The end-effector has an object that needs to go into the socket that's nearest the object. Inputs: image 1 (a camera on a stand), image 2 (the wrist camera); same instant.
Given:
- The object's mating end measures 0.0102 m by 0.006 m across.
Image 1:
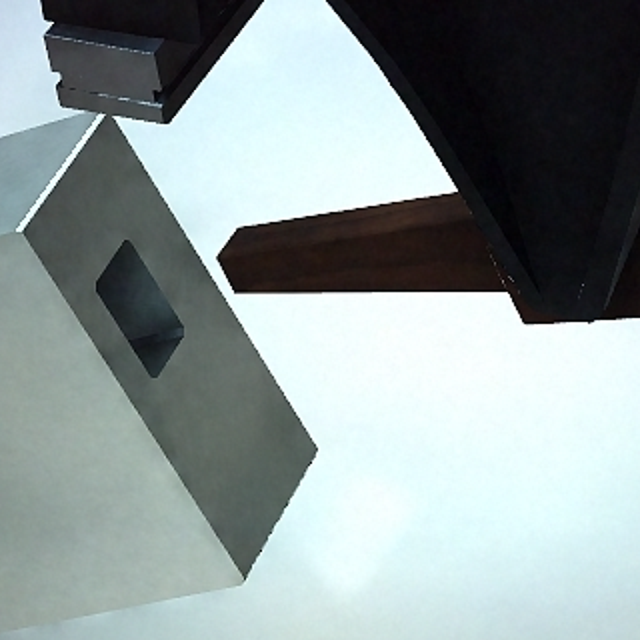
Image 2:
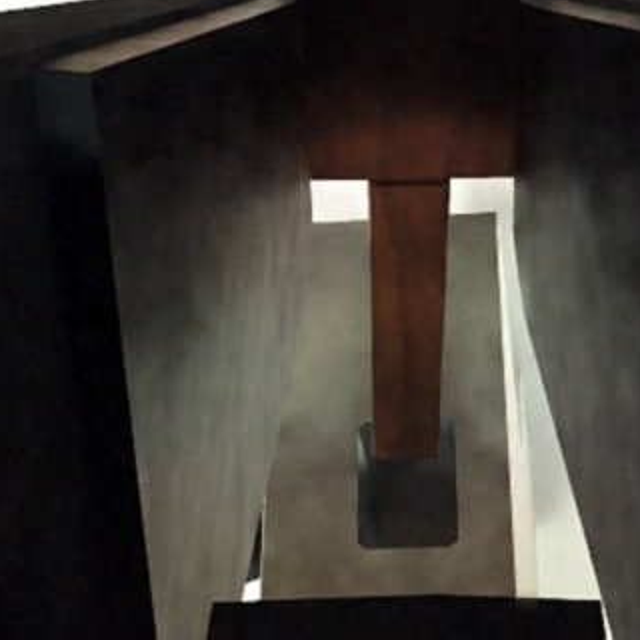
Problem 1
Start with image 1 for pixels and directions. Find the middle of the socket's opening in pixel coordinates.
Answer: [140, 309]
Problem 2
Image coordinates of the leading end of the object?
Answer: [234, 260]
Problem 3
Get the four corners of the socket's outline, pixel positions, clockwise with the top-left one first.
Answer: [127, 236], [186, 331], [154, 382], [93, 286]
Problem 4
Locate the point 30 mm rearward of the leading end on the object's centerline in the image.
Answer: [456, 242]
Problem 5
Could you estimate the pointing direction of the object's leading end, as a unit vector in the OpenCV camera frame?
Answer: [-0.83, 0.05, 0.56]
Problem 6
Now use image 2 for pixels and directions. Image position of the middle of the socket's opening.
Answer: [406, 482]
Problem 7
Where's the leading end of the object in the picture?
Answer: [405, 436]
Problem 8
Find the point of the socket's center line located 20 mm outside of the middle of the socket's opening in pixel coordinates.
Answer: [385, 381]
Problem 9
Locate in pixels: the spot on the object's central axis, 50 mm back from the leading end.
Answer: [407, 32]
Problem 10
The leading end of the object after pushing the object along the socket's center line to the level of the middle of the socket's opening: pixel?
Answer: [421, 517]
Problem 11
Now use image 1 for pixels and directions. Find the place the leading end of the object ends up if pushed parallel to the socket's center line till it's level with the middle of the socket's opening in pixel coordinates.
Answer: [119, 290]
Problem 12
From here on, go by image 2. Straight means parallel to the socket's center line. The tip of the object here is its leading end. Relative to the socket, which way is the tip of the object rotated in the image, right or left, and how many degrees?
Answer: Left, 6.8 degrees
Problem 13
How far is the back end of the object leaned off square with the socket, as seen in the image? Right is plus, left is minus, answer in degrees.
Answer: 6.8°
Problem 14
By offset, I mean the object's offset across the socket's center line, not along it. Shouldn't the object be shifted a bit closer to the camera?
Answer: No
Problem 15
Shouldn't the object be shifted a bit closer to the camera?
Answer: No
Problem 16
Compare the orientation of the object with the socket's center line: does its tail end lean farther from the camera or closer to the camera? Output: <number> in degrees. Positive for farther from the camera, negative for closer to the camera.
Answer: 4.7
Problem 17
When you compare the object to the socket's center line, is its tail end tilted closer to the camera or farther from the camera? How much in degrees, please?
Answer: Farther, 4.7°
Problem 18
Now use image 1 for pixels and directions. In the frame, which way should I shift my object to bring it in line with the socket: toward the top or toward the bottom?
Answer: bottom
